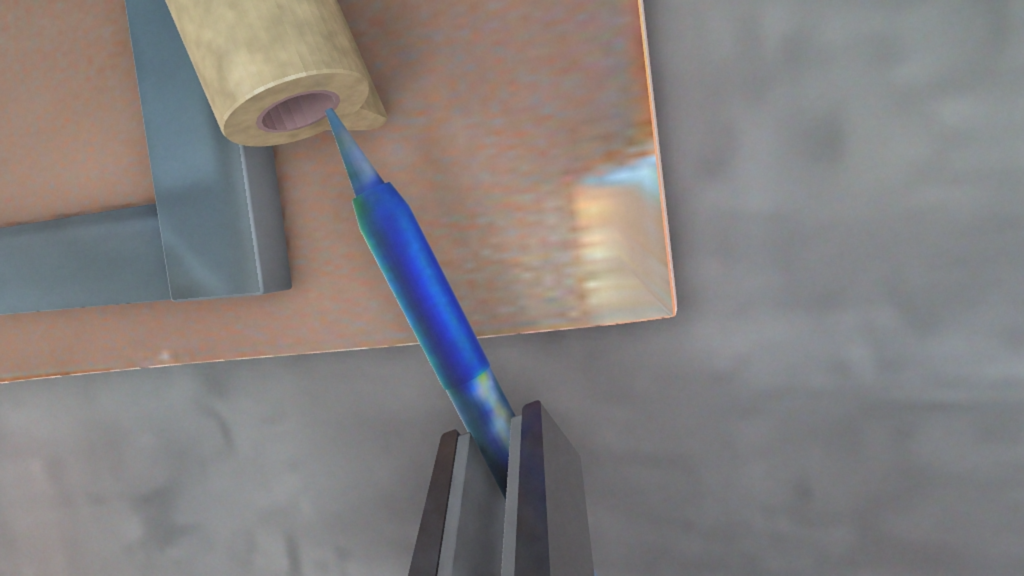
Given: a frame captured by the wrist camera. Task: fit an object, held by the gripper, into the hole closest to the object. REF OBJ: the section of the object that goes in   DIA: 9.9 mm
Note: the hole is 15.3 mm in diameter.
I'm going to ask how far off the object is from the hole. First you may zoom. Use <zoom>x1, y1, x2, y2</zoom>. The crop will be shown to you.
<zoom>130, 0, 420, 290</zoom>
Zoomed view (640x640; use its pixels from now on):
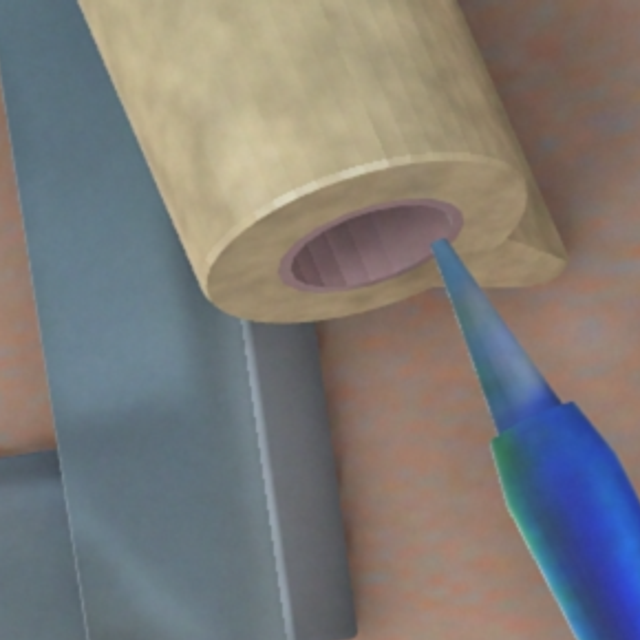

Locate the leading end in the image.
(438, 242)

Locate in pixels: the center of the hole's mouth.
(373, 247)

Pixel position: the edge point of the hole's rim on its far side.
(387, 276)

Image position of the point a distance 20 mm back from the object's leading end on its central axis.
(539, 436)

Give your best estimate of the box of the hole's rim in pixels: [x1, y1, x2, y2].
[292, 205, 451, 286]

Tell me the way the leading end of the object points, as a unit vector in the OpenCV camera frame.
[-0.44, -0.89, -0.12]

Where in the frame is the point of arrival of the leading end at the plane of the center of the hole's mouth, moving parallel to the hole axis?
(427, 217)

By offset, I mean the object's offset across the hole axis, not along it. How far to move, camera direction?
2.4 mm away from the camera.

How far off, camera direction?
2.4 mm too close to the camera.

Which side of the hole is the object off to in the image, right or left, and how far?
Right, 5.7 mm

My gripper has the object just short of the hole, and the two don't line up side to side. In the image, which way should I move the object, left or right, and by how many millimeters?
Left, 5.7 mm

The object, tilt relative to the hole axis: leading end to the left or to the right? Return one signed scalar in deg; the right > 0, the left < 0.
-4

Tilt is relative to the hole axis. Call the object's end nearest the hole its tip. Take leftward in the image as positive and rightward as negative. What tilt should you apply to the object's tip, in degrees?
-4°

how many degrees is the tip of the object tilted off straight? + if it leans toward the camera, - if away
+7°
